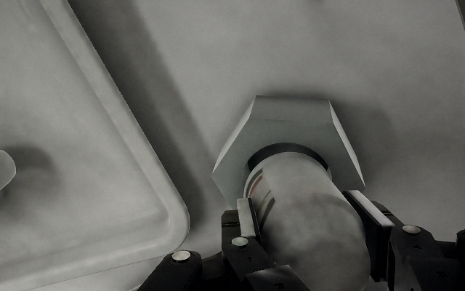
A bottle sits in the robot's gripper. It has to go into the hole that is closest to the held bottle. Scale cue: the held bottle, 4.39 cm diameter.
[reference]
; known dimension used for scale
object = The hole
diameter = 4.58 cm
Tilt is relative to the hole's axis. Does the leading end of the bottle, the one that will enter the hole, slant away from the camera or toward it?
away
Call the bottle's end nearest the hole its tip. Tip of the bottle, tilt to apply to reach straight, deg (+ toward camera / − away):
13°
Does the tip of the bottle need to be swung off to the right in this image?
Yes.
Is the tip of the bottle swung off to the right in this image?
No.
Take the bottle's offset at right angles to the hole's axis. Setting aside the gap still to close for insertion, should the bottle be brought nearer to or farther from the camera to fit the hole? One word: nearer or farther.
nearer
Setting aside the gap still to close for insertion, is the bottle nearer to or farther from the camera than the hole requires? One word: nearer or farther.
farther
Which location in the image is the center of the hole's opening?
(286, 182)
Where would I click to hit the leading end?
(287, 194)
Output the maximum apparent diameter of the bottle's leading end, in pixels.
89
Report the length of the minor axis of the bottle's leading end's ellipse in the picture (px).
82
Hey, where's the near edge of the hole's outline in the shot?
(288, 142)
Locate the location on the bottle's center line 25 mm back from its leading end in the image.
(298, 214)
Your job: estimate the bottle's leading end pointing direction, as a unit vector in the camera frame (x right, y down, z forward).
[-0.04, -0.24, 0.97]
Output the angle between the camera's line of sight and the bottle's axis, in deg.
24
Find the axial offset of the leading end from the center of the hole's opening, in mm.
7.5
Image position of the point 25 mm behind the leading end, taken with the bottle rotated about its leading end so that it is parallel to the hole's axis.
(285, 225)
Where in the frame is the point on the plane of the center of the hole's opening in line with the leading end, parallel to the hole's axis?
(287, 186)
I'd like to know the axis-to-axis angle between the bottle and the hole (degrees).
17
